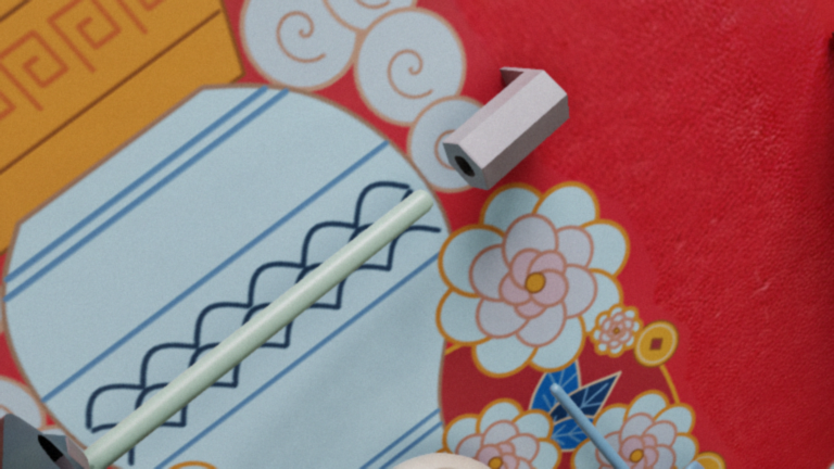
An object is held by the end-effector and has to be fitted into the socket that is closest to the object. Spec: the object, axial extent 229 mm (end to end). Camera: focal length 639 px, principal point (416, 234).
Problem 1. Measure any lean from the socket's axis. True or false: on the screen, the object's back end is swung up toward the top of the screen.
True
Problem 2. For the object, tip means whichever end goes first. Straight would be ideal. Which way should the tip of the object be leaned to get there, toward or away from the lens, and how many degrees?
Toward the lens, 6°
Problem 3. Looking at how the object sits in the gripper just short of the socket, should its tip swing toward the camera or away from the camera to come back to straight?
Its tip should swing 6° toward the camera.
